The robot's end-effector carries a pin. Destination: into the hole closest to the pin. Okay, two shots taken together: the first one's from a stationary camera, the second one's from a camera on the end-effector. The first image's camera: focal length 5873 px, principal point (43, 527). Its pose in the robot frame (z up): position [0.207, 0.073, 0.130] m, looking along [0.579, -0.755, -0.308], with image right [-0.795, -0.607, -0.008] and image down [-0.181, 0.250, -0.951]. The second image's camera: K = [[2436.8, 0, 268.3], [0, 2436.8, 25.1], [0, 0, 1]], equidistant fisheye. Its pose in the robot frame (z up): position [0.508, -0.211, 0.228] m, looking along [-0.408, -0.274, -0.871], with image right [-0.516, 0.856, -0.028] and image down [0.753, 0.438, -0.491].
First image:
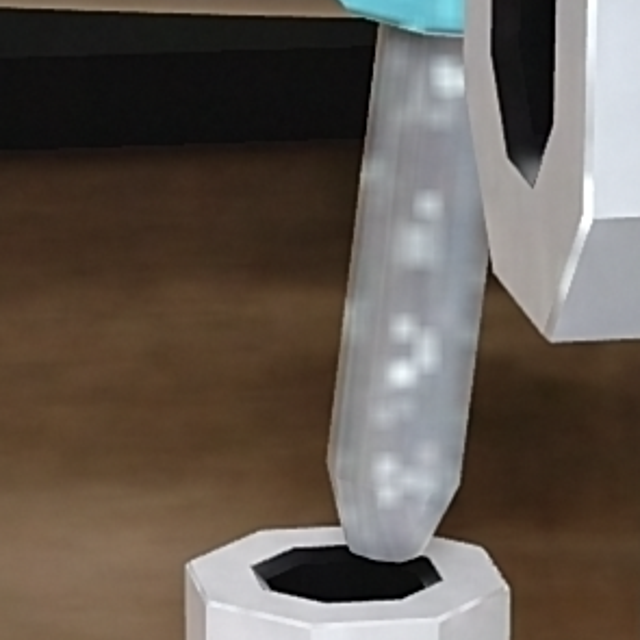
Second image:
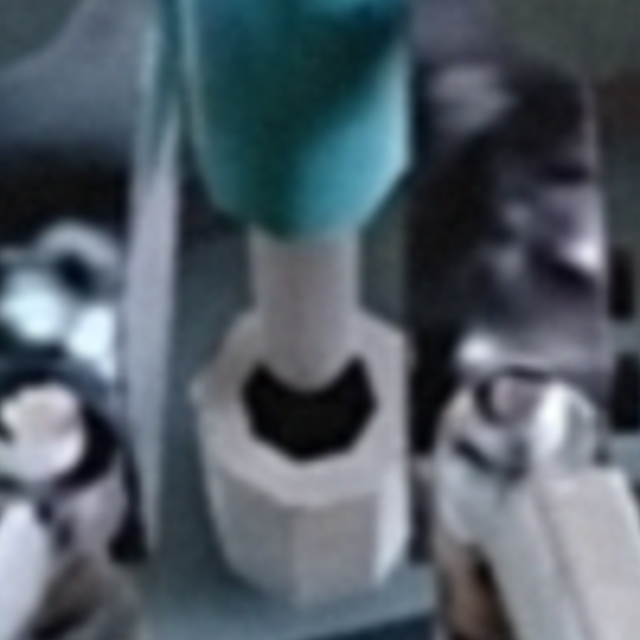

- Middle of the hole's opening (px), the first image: (346, 573)
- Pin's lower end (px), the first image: (382, 551)
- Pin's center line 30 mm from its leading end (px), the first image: (432, 149)
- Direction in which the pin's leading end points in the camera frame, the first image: [-0.10, 0.94, 0.31]
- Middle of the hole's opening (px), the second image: (309, 399)
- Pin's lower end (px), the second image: (307, 370)
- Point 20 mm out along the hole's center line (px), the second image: (306, 324)
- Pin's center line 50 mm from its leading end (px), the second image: (297, 93)
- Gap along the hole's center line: 1.7 mm
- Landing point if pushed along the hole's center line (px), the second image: (307, 376)
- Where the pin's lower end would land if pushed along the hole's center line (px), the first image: (382, 573)
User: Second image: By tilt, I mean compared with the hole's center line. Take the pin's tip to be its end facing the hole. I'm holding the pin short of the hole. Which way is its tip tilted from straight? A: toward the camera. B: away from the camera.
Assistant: A
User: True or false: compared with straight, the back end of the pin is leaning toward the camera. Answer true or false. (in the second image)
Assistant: false
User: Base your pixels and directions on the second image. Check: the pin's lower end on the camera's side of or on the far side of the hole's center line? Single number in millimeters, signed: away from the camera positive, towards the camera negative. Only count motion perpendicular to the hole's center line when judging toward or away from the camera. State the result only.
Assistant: 2.6
